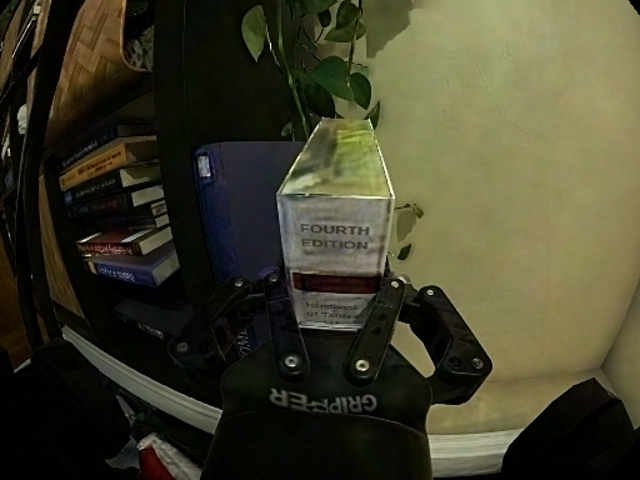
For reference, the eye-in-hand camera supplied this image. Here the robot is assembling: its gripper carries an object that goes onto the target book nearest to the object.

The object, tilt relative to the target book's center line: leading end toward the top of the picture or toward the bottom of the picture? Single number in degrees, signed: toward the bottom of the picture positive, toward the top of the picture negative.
-1
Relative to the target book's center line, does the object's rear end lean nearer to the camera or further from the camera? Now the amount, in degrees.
further, 11°
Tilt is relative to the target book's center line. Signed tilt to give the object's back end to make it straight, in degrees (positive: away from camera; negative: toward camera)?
-11°
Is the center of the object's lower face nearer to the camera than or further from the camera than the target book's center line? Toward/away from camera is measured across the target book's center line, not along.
nearer
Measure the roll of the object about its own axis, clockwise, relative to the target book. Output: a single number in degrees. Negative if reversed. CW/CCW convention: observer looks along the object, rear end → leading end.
-15
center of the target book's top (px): (292, 257)
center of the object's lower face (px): (313, 258)
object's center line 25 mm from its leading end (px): (339, 259)
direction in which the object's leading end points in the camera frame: [-0.99, -0.05, 0.10]
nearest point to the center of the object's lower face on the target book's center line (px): (322, 259)
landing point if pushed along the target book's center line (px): (280, 257)
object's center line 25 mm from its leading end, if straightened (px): (338, 259)
